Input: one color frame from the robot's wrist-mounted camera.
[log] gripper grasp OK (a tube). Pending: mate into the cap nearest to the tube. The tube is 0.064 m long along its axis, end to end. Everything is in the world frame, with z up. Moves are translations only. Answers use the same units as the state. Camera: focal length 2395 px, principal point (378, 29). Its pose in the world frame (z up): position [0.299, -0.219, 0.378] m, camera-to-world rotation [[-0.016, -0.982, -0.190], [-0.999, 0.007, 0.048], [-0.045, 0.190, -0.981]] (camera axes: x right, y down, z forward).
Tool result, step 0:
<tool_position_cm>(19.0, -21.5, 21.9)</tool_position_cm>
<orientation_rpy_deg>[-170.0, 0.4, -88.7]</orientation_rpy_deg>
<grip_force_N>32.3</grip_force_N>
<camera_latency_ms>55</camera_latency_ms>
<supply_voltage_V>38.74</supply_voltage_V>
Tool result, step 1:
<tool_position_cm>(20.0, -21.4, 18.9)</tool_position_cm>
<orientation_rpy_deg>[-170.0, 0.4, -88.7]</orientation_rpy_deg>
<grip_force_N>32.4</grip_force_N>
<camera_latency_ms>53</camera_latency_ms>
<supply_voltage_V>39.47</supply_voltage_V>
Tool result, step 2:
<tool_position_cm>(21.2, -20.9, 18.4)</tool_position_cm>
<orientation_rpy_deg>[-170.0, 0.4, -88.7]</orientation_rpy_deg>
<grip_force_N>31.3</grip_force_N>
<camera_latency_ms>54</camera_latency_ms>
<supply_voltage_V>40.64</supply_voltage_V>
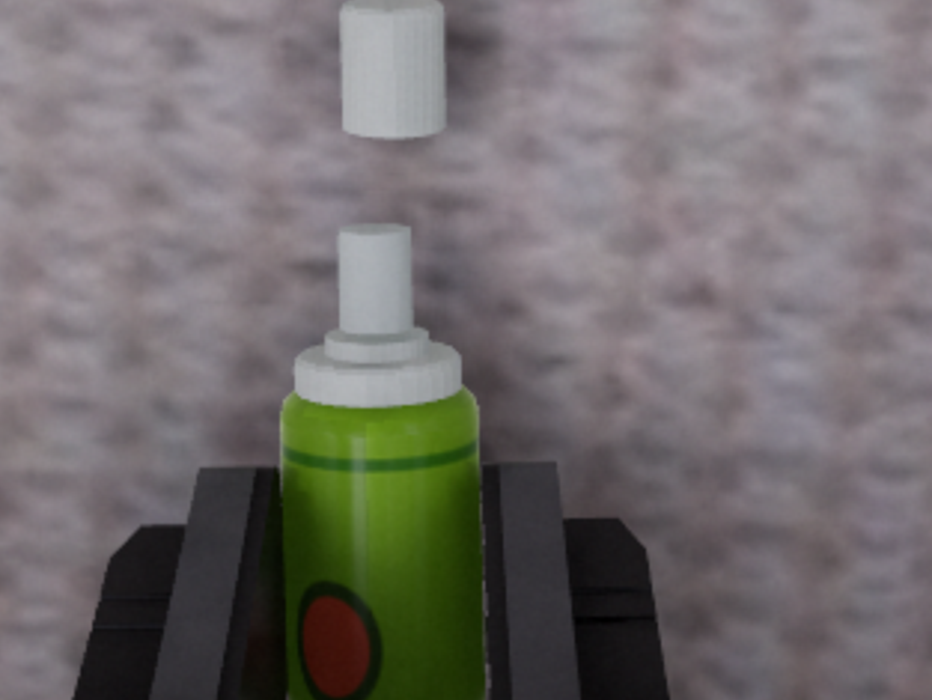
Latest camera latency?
54 ms
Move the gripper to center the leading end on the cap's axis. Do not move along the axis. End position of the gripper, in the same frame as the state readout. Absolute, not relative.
(21.2, -21.1, 17.9)
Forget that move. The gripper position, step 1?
(20.0, -21.4, 18.9)
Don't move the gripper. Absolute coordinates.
(21.2, -20.9, 18.4)
